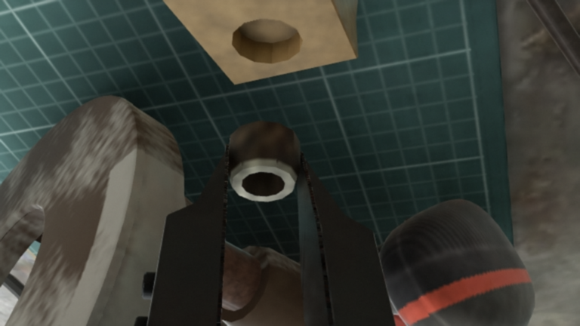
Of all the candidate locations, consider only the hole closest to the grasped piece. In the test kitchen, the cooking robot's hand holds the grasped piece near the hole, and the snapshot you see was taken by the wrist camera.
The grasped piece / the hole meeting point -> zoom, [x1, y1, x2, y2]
[90, 0, 360, 270]
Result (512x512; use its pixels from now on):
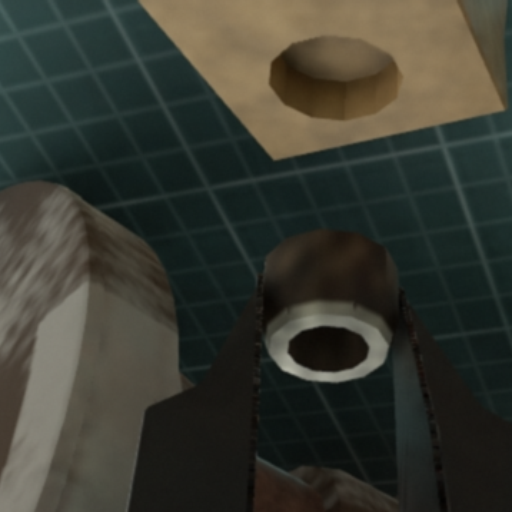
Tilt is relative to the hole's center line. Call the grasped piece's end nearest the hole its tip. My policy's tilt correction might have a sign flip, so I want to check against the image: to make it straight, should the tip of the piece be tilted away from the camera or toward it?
The tip should be tilted toward the camera.
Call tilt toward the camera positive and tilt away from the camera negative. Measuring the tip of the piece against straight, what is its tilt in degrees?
-12°
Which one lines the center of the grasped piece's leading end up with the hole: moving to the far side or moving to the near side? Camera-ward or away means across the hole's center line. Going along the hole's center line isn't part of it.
Near side
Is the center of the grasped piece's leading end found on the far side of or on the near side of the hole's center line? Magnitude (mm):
3 mm to the far side
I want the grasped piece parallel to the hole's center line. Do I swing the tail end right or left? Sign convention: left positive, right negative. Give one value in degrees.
0
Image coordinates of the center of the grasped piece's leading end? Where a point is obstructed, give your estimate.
[330, 273]
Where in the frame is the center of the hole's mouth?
[335, 80]
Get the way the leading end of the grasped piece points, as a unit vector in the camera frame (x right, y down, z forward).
[-0.01, -0.80, 0.60]
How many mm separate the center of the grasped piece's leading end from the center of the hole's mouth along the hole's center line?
31 mm
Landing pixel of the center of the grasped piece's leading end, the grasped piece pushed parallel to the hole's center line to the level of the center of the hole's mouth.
[335, 92]
